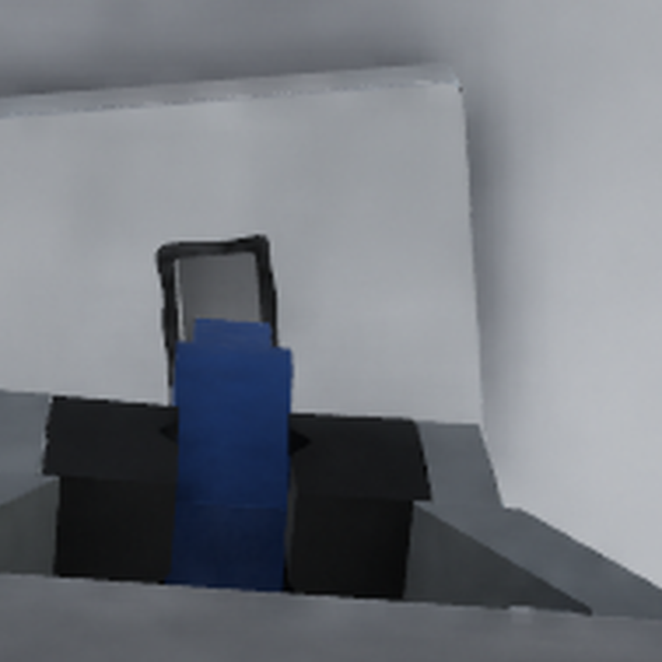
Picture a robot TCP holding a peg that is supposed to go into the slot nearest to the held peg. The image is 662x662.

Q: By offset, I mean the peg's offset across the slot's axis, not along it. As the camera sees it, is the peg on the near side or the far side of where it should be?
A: the near side
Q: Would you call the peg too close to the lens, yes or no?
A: Yes
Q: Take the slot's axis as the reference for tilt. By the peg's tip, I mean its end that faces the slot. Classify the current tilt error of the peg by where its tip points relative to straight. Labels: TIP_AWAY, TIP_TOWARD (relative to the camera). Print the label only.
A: TIP_TOWARD
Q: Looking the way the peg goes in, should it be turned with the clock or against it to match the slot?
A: Against it
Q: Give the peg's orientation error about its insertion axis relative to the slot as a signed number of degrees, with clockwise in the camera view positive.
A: 8°
